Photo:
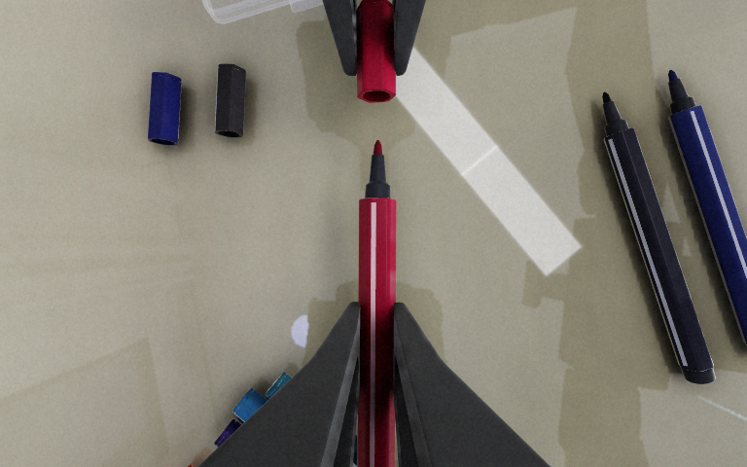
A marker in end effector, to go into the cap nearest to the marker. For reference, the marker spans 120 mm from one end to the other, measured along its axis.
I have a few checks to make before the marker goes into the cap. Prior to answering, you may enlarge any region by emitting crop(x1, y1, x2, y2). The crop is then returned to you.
crop(290, 80, 470, 260)
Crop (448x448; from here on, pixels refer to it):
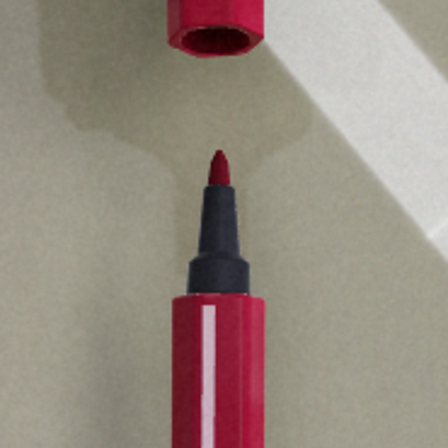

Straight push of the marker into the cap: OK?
Yes. It's lined up and straight, so guide it straight in.

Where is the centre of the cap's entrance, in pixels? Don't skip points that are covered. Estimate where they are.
(215, 41)

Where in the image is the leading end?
(219, 149)

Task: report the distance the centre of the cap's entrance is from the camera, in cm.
11.2 cm

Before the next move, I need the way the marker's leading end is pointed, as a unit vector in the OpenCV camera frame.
[0.01, -1.00, 0.01]

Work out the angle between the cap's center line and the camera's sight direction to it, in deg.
69

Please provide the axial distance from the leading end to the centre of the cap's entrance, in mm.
13

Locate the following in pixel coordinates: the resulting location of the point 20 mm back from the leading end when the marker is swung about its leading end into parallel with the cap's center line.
(221, 318)

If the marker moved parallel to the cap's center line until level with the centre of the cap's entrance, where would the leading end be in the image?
(218, 40)

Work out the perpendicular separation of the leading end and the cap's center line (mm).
0
